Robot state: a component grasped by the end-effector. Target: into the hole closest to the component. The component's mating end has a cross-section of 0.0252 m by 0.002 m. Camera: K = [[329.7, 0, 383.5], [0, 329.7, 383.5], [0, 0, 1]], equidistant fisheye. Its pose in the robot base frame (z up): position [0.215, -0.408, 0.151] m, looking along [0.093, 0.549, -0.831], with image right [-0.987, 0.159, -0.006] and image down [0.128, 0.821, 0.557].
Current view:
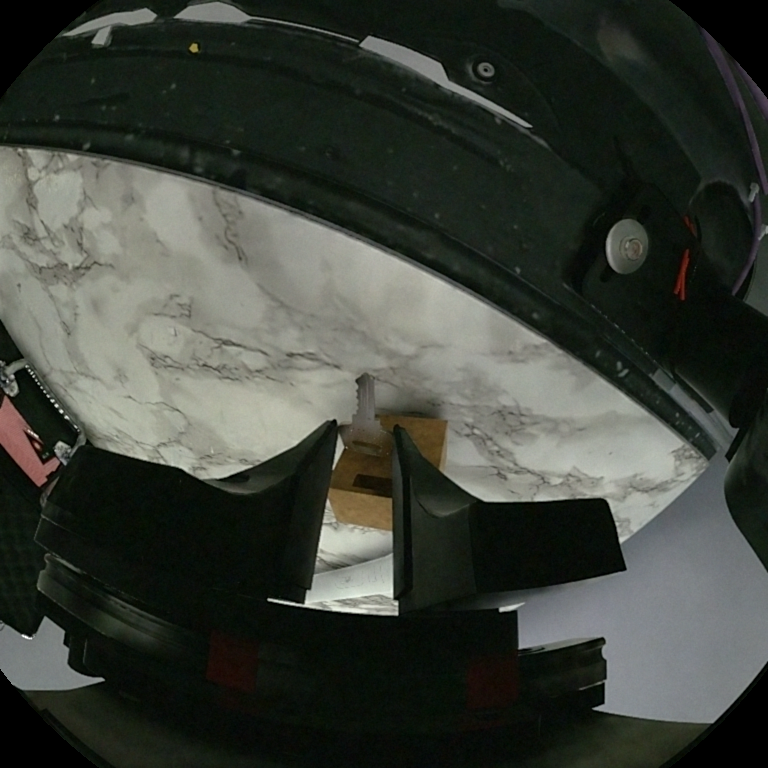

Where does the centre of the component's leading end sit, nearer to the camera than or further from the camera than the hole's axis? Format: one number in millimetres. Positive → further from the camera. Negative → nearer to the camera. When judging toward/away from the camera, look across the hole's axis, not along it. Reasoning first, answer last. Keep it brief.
Leading end at (366, 452), hole at (386, 484)
Gap along the axis ≈ 7.1 mm
Pushed straight in, it lands at (368, 462)
Its miss has a component of 25.2 px further from the camera
Scale that way ≈ 1.56 px/mm
Offset = 25.2 / 1.56 = 16.2 mm
Answer: 16.2

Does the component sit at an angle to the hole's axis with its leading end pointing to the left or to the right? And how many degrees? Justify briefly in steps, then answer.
Leading end at (366, 452)
50 mm back along its center line: (364, 376)
If it were straight, that would be at (349, 361)
The difference has a component of 12.8 px to the right
At about 2.65 px/mm, that's 12.8 / 2.65 = 4.8 mm
Its back end leans asin(4.8 / 50) = 6° that way, so its leading end points to the left
Answer: left, 6°

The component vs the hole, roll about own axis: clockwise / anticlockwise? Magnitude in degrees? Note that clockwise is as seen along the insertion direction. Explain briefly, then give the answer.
Across its leading end, its midline runs from (345, 447) to (387, 456)
Matched to the hole, that would run from (345, 447) to (387, 457)
So it's rolled about 2° anticlockwise
Answer: anticlockwise, 2°

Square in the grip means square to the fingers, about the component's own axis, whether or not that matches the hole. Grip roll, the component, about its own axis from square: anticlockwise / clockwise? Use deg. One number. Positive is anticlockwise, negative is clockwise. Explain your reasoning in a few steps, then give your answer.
Across its leading end, its midline runs from (345, 447) to (387, 456)
Square in the fingers, that would run from (344, 450) to (388, 453)
So it's rolled about 9° clockwise
Answer: -9

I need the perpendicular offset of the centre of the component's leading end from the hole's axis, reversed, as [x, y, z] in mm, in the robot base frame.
[-8.7, 0.5, 14.9]

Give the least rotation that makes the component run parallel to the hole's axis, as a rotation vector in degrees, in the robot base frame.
[11, -1, 7]

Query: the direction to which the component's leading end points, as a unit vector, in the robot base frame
[0.18, 0.96, -0.19]

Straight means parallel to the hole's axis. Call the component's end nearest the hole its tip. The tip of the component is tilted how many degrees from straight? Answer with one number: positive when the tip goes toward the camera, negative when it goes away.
-12°

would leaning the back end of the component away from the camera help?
yes

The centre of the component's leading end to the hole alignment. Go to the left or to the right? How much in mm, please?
right, 6.4 mm

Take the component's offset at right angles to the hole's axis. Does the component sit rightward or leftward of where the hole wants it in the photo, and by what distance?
Leftward, 6.4 mm

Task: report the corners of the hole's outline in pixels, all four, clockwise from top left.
(356, 473), (421, 482), (417, 496), (351, 486)

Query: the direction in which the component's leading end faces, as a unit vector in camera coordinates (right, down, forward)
[-0.03, 0.71, 0.70]

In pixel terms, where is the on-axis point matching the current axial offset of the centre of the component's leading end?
(384, 474)
